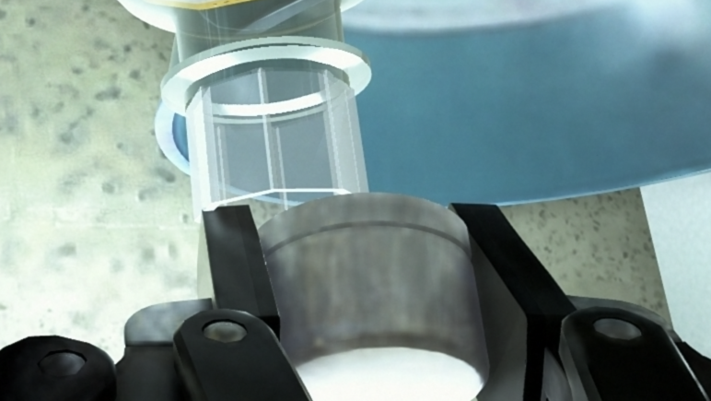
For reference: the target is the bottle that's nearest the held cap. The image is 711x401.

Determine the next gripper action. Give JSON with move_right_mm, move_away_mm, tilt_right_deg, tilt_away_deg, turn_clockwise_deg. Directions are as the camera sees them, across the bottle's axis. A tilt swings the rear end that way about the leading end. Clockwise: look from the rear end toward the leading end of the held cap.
{"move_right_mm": -10.4, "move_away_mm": 2.5, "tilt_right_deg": 1, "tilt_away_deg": 13, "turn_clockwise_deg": 0}
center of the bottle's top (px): [281, 212]
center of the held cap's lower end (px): [356, 243]
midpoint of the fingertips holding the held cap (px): [344, 263]
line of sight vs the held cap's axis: 64°
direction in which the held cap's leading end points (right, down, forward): [0.01, -0.82, 0.58]
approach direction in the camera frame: [-0.06, -0.92, 0.38]
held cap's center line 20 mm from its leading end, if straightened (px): [375, 384]
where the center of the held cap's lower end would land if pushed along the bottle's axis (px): [350, 200]
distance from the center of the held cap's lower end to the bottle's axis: 11 mm
